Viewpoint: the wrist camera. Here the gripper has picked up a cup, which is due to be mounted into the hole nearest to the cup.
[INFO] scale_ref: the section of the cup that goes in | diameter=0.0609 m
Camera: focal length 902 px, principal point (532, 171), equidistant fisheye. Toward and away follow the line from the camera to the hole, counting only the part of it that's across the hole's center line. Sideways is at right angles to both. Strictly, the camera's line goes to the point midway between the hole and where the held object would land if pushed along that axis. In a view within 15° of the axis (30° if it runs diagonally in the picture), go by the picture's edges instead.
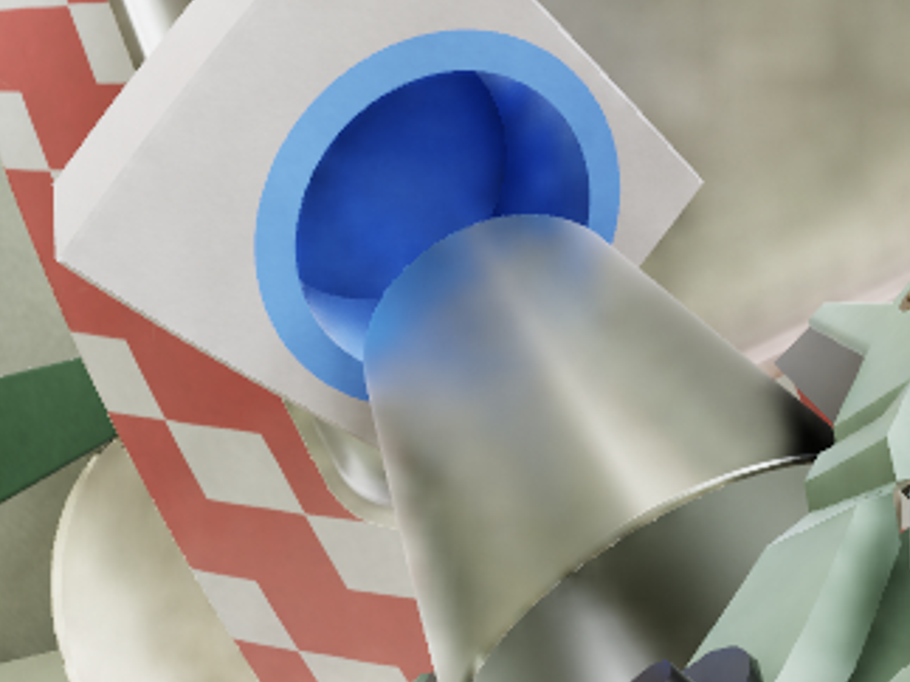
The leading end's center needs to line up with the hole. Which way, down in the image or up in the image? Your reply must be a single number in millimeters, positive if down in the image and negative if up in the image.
-9.3

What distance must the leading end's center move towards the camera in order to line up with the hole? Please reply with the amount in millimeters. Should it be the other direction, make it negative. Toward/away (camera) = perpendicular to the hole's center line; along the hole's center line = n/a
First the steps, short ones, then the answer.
Leading end at (502, 340), hole at (452, 230)
Gap along the axis ≈ 13.9 mm
Pushed straight in, it lands at (470, 309)
Its miss has a component of 65.8 px farther from the camera
Scale that way ≈ 4.17 px/mm
Offset = 65.8 / 4.17 = 15.8 mm
Final answer: 15.8

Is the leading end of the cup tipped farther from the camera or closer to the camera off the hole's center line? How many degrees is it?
0°

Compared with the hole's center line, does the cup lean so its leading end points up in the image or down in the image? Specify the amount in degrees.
10° up
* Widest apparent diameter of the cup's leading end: 285 px
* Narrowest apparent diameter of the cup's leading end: 215 px
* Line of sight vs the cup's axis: 41°
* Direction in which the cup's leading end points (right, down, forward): [-0.37, -0.41, 0.83]
